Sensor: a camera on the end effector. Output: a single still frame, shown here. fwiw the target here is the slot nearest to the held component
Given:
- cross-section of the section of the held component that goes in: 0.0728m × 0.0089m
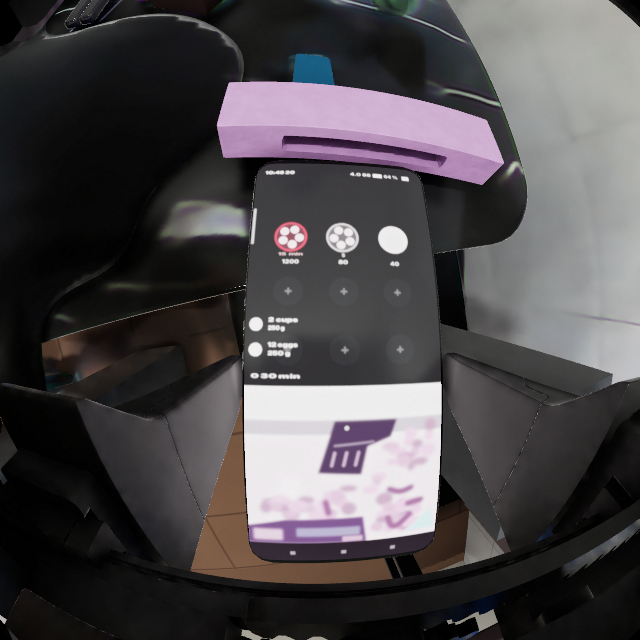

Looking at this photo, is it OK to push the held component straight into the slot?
No. Twist the held component 4° clockwise, as seen from its tail end. Move the held component 13 mm right and 5 mm to the near side. Then guide it straight in.
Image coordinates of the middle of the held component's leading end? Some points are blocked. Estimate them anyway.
(340, 165)
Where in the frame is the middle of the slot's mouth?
(368, 150)
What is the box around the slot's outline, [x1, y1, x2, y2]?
[281, 135, 445, 168]
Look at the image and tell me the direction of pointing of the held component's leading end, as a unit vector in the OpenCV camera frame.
[0.00, -0.98, 0.18]
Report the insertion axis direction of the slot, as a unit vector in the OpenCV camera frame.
[-0.01, -0.98, 0.19]
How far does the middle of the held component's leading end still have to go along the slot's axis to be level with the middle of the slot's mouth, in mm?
4 mm
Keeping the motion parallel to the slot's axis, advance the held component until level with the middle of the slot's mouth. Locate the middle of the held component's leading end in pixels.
(339, 159)
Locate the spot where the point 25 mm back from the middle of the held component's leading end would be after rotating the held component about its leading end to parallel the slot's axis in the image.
(342, 212)
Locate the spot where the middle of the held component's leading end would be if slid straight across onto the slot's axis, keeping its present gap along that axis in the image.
(369, 156)
